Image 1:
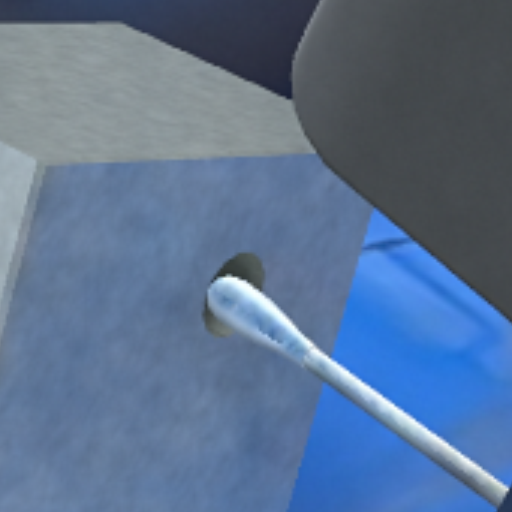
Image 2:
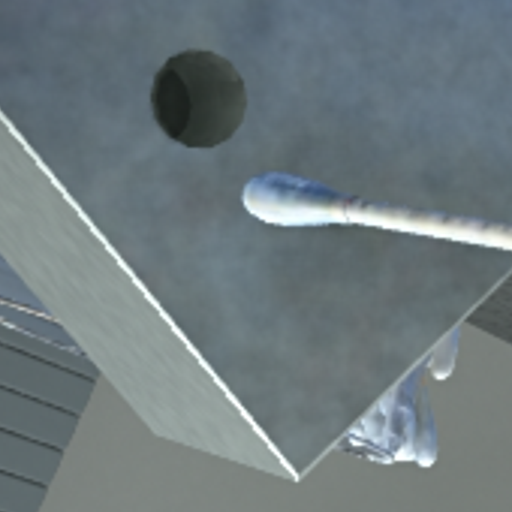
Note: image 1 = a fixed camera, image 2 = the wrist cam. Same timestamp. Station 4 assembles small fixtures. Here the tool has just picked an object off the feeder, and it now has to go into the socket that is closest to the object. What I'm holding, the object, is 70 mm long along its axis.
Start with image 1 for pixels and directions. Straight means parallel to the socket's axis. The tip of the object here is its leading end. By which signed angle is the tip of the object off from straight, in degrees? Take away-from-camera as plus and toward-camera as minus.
+8°
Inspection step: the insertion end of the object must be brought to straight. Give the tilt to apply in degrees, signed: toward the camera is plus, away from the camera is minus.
8°
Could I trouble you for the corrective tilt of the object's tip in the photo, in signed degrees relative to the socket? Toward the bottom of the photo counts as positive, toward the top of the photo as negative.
+7°
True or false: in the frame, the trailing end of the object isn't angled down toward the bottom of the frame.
False
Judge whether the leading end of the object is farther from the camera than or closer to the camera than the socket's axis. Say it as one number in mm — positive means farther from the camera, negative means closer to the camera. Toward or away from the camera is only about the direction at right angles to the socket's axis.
-9.2
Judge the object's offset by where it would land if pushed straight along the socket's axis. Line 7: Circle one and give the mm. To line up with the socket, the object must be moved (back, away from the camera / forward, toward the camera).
Back, away from the camera, 9.2 mm
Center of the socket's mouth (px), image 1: (233, 294)
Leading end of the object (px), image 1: (215, 288)
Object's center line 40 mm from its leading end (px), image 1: (480, 480)
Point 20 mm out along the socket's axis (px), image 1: (389, 371)
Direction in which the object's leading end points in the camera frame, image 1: [-0.60, -0.45, 0.67]
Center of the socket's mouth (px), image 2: (199, 98)
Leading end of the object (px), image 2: (253, 193)
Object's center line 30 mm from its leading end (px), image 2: (473, 230)
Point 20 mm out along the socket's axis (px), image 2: (296, 87)
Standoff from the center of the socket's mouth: 4.1 mm
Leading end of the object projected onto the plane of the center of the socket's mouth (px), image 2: (235, 193)
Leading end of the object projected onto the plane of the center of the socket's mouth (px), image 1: (184, 273)
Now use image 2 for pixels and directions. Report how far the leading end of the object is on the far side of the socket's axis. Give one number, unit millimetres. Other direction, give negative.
2.7
